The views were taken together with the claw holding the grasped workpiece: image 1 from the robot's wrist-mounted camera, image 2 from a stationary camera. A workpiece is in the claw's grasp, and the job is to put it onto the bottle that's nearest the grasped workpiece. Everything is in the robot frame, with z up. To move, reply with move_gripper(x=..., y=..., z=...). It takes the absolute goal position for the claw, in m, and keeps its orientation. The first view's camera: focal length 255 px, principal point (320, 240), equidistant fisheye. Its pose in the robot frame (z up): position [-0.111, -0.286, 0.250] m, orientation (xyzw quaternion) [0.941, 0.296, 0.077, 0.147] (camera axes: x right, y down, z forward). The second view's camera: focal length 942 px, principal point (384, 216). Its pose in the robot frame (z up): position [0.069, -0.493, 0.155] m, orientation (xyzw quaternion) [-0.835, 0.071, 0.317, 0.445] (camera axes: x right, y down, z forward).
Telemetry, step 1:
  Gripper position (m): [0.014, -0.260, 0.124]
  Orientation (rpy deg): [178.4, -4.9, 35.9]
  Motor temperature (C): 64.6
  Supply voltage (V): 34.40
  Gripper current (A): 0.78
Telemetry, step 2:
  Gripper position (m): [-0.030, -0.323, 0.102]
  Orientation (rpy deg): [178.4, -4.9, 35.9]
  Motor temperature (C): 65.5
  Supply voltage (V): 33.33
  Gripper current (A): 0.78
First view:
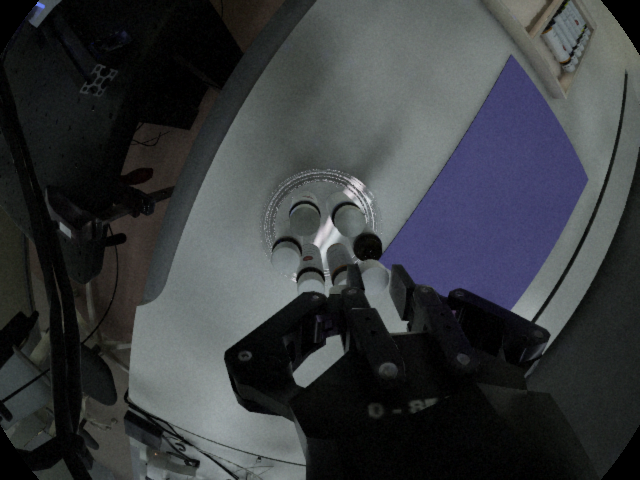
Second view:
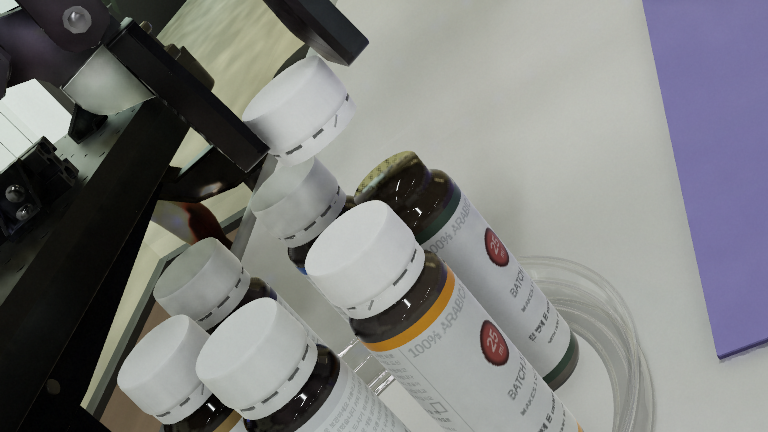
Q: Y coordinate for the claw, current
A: -0.323
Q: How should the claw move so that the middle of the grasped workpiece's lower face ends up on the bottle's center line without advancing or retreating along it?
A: move_gripper(x=-0.029, y=-0.314, z=0.102)
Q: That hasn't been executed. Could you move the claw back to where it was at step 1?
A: move_gripper(x=0.014, y=-0.260, z=0.124)
